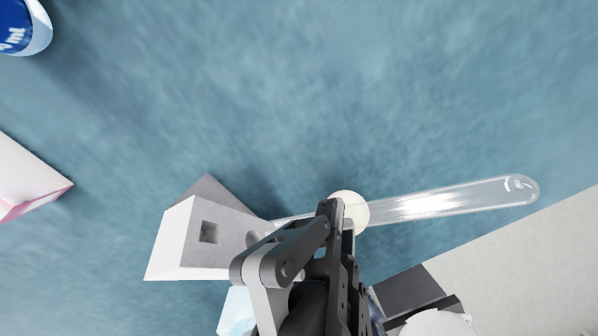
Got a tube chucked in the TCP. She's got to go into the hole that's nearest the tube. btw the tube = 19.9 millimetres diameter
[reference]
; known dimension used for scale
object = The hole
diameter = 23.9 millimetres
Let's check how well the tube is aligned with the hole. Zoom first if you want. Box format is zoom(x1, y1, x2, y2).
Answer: zoom(200, 170, 300, 270)
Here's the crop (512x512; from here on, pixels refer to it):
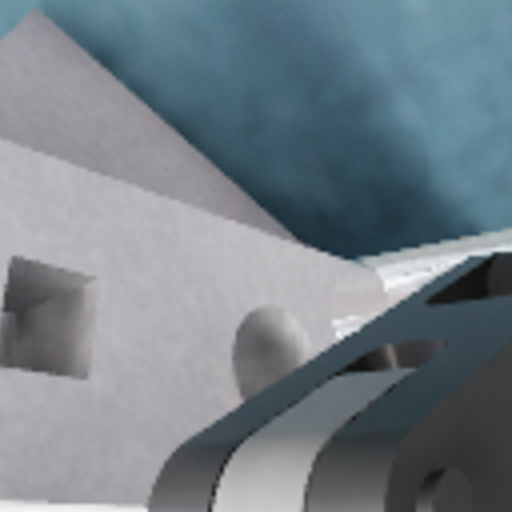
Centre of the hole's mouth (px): (276, 365)
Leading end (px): (361, 308)
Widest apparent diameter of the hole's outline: 126 px
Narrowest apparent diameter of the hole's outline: 82 px
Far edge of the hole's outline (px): (312, 351)
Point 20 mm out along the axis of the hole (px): (354, 337)
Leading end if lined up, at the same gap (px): (331, 345)
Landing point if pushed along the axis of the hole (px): (309, 328)
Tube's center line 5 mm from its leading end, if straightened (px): (380, 301)
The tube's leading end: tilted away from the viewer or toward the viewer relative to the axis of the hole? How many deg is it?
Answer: Away, 3.3 deg
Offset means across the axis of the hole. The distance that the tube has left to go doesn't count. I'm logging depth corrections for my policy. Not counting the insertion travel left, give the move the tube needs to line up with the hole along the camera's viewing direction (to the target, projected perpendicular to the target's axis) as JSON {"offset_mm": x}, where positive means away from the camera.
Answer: {"offset_mm": -13}
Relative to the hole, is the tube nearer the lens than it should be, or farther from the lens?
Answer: Farther
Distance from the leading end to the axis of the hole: 14 mm
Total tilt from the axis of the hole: 9.0 deg
